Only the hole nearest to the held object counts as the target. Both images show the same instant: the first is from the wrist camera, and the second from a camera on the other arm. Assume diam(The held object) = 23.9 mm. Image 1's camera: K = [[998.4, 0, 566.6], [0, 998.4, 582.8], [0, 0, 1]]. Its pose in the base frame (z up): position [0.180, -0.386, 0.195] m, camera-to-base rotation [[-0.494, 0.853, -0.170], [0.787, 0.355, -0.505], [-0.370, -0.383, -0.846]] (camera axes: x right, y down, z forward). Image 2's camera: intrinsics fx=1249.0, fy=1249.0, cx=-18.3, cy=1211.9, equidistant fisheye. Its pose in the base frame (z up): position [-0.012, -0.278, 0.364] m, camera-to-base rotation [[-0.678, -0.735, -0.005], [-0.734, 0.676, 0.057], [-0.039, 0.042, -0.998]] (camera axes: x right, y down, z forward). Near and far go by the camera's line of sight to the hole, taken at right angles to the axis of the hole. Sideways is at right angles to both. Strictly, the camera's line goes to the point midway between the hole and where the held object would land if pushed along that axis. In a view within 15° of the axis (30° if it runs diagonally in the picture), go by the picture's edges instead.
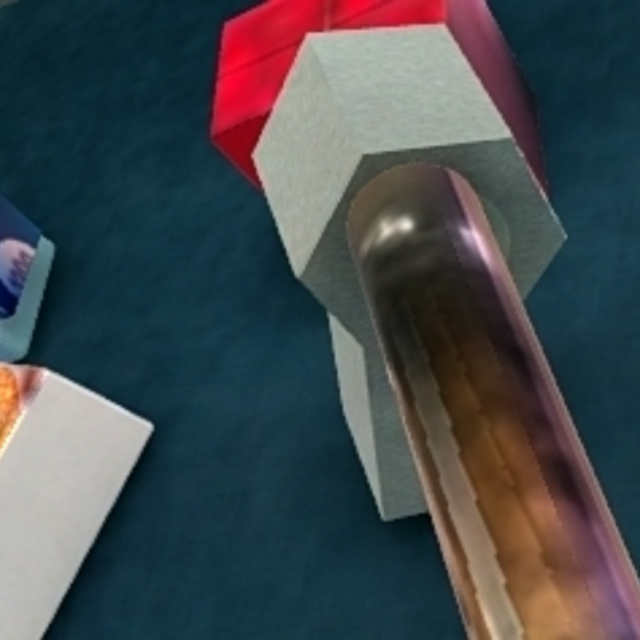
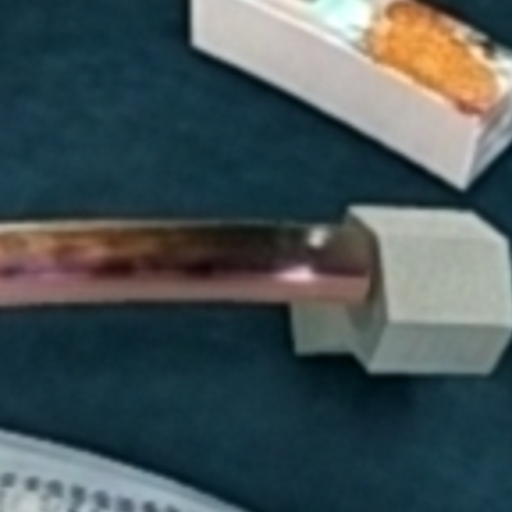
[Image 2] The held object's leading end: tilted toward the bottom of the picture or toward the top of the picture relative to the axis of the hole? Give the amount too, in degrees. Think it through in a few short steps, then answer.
Leading end at (360, 266)
50 mm back along its center line: (186, 259)
If it were straight, that would be at (188, 269)
The difference has a component of 9.4 px toward the top of the picture
At about 3.33 px/mm, that's 9.4 / 3.33 = 2.8 mm
Its back end leans asin(2.8 / 50) = 3° that way, so its leading end points toward the bottom of the picture
=> 3 degrees down

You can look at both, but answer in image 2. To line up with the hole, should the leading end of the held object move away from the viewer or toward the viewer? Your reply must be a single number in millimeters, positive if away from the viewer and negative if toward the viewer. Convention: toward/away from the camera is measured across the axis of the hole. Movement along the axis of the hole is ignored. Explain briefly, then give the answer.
Image 2: leading end at (360, 266), hole at (358, 288)
Image 1: leading end at (413, 219), hole at (438, 257)
Let g be the gap along the axis, d the offset away from image 2's camera, and s the offset downward in image 2
s ≈ -6.9 mm
In image 2 it looks -1.0 mm out along the axis: 0.95 g + 0.33 d = -1.0
In image 1 it looks -1.1 mm across the axis (right is positive): -0.52 d + 0.85 s = -1.1
Solving: g = 2.1 mm, d = -9.2 mm
=> 9.2
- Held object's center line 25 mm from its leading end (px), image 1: (447, 315)
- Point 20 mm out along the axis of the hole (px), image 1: (472, 326)
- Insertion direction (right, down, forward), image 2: [0.99, -0.14, -0.04]
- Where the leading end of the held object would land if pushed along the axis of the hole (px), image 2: (367, 266)
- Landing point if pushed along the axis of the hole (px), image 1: (409, 212)

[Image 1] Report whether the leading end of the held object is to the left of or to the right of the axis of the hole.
Left

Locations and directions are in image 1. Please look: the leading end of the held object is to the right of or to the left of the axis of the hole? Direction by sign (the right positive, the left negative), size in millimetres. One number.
-1.1
